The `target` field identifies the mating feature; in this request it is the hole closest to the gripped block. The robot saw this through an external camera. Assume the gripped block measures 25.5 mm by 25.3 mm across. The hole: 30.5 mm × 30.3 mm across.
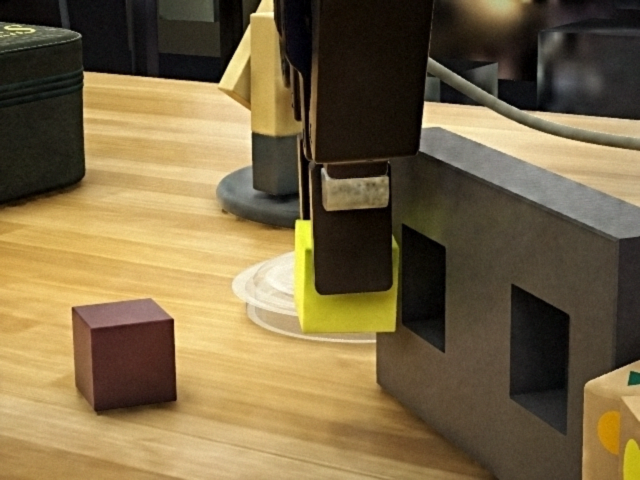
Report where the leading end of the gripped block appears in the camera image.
(390, 274)
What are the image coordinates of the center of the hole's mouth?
(422, 287)
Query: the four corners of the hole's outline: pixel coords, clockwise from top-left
(401, 222), (445, 247), (445, 353), (401, 324)
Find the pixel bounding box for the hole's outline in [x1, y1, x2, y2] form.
[401, 222, 445, 353]
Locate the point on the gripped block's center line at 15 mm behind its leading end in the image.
(338, 275)
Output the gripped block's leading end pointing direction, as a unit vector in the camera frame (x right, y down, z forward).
[0.99, -0.01, 0.12]
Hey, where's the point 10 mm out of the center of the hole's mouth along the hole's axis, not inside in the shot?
(390, 290)
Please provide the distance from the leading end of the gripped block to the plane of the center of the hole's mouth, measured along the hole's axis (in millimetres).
4.6
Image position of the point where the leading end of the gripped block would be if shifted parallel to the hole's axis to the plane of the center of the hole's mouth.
(405, 272)
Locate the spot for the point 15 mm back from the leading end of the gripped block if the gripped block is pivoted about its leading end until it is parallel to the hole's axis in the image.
(341, 279)
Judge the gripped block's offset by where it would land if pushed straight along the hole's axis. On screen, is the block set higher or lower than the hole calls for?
higher
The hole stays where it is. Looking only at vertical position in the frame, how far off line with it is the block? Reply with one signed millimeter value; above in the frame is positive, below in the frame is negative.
+4.6 mm
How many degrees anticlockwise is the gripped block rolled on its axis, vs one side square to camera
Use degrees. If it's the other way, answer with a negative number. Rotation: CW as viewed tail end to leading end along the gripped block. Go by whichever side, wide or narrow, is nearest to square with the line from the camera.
-21
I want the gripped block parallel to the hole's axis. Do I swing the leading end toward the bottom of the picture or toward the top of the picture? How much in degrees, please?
5° up
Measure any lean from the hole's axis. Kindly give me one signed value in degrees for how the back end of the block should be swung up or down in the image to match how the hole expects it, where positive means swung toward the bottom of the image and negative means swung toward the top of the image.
+5°
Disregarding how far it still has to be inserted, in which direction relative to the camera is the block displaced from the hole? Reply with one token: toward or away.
away
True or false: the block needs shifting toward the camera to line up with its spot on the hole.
True
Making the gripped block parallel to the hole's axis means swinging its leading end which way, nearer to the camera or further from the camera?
further
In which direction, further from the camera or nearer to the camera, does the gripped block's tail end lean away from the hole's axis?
further
